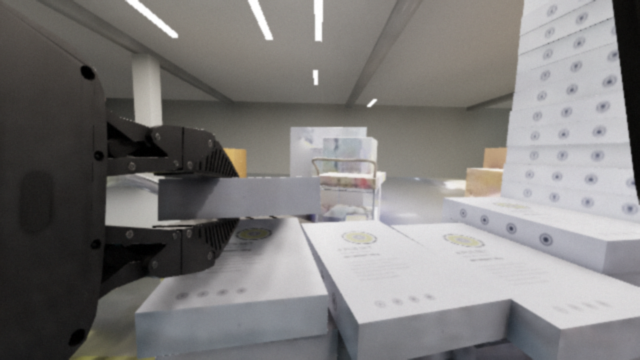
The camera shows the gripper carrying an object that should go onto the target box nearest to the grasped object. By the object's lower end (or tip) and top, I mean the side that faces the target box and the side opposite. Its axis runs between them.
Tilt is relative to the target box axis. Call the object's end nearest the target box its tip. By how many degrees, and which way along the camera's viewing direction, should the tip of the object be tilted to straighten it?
11° away from the camera
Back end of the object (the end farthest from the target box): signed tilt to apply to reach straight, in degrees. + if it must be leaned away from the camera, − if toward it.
-11°
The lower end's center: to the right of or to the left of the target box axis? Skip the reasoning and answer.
Right
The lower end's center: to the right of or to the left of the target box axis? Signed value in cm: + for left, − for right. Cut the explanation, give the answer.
-0.47
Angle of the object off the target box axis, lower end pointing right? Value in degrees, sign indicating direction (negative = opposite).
0
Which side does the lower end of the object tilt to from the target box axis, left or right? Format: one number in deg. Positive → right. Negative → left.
0
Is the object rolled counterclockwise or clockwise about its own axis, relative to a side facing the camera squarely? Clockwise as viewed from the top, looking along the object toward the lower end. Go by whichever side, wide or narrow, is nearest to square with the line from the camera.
Clockwise
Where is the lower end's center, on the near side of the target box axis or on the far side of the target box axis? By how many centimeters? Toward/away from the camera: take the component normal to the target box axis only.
Hard to tell from this view: somewhere between 2.50 cm to the far side and 3.70 cm to the far side. A closer look or another angle would help.
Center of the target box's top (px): (251, 244)
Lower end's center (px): (256, 210)
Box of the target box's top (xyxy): [133, 217, 329, 313]
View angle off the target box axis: 69°
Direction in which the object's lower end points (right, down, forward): [0.03, 1.00, -0.07]
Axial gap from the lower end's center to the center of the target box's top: 2.78 cm
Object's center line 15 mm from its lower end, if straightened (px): (256, 197)
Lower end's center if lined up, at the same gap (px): (251, 217)
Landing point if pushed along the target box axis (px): (256, 234)
